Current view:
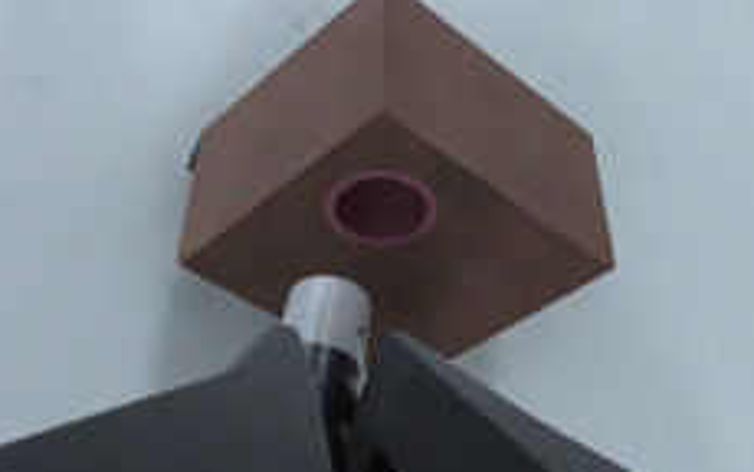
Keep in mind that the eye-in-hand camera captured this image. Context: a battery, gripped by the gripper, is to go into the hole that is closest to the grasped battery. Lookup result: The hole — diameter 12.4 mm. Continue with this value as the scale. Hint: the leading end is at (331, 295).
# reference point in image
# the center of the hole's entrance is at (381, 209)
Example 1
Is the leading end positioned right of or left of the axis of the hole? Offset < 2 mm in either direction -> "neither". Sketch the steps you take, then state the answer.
Leading end at (331, 295), hole at (381, 209)
Gap along the axis ≈ 13.1 mm
Pushed straight in, it lands at (336, 215)
Its miss has a component of 44.3 px left
Scale that way ≈ 7.57 px/mm
Offset = 44.3 / 7.57 = 5.9 mm
So: Left

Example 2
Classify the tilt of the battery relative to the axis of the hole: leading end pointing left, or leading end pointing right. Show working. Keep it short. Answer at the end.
Leading end at (331, 295)
10 mm back along its center line: (318, 364)
If it were straight, that would be at (327, 365)
The difference has a component of 8.7 px left
At about 8.56 px/mm, that's 8.7 / 8.56 = 1.0 mm
Its rear end leans asin(1.0 / 10) = 6° that way, so its leading end points right
So: Right

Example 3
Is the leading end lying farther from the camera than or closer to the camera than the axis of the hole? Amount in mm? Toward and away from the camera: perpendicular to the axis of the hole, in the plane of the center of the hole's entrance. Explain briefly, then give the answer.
Leading end at (331, 295), hole at (381, 209)
Gap along the axis ≈ 13.1 mm
Pushed straight in, it lands at (336, 215)
Its miss has a component of 7.6 px farther from the camera
Scale that way ≈ 4.99 px/mm
Offset = 7.6 / 4.99 = 1.5 mm
So: 1.5 mm farther

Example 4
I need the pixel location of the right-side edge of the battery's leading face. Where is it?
(372, 300)

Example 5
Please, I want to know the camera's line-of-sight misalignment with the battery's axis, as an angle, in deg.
53

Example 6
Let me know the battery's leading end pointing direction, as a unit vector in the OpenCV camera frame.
[0.11, -0.69, 0.72]
